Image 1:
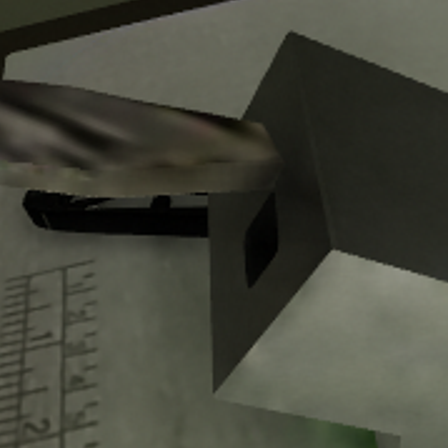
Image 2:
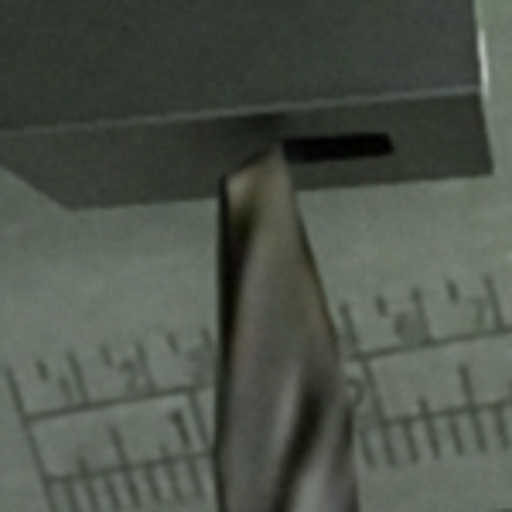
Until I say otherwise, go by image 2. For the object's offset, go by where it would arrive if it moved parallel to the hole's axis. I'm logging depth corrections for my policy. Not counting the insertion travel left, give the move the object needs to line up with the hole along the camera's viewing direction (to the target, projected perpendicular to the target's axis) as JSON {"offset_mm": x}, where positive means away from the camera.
{"offset_mm": 7}

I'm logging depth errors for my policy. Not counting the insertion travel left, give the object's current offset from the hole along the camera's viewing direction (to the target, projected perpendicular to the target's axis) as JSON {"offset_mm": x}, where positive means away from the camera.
{"offset_mm": -7}

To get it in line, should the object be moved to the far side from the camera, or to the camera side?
To the far side from the camera, 7 mm.

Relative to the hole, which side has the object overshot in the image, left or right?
Left

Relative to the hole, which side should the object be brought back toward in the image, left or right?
Right

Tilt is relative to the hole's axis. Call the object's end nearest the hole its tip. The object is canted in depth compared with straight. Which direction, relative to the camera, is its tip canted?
Toward the camera

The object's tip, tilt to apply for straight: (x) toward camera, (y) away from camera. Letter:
y
